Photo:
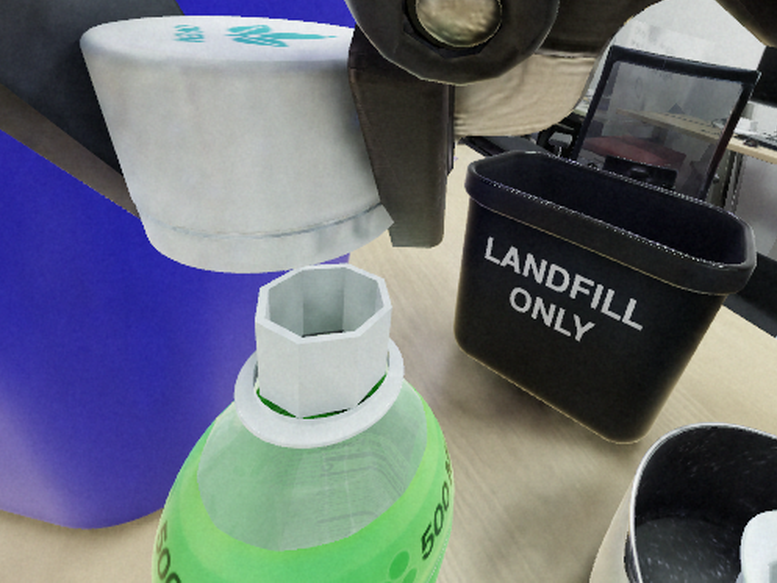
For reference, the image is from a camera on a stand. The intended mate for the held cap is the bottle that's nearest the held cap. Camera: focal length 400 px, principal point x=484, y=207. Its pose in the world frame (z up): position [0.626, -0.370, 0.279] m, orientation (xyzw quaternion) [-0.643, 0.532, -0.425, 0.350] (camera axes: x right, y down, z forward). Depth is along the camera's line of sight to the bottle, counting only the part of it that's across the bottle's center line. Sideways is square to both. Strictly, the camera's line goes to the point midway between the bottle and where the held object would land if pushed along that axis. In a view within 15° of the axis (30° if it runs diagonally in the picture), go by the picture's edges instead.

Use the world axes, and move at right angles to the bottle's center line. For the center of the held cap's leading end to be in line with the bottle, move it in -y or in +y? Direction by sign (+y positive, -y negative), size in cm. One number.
0.04

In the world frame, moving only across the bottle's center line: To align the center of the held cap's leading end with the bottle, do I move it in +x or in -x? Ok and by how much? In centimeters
+x, 1.36 cm

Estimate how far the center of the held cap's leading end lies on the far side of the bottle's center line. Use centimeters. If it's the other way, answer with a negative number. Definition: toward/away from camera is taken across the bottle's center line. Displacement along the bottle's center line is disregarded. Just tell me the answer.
-1.25

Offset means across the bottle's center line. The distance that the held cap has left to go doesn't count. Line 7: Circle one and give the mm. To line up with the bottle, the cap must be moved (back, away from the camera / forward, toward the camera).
Back, away from the camera, 12.5 mm

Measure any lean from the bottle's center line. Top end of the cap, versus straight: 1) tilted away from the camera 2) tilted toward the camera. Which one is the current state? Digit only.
2

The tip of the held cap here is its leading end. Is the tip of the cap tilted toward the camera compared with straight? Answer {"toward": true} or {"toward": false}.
{"toward": false}

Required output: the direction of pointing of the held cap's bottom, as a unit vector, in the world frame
[0.11, -0.06, -0.99]

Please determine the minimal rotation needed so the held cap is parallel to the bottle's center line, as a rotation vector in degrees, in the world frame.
[4, 7, 0]

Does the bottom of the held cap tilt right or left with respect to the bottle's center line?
right

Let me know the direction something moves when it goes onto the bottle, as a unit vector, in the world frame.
[0.00, 0.00, -1.00]

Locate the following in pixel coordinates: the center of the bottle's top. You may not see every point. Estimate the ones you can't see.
x=326, y=297

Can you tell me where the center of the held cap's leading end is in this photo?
x=289, y=203

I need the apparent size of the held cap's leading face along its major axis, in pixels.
257 px

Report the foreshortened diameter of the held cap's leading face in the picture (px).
112 px

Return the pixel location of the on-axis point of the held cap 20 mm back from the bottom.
x=264, y=42

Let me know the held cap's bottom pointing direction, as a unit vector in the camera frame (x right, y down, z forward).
[-0.10, 0.86, 0.49]

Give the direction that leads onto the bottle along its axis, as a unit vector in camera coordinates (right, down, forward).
[-0.17, 0.90, 0.39]

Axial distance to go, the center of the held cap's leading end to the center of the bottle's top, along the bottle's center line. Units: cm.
2.54 cm

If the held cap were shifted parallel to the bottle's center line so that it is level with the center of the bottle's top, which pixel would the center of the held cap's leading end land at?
x=292, y=349

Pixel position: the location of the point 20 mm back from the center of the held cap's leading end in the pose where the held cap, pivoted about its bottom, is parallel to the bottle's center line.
x=286, y=42
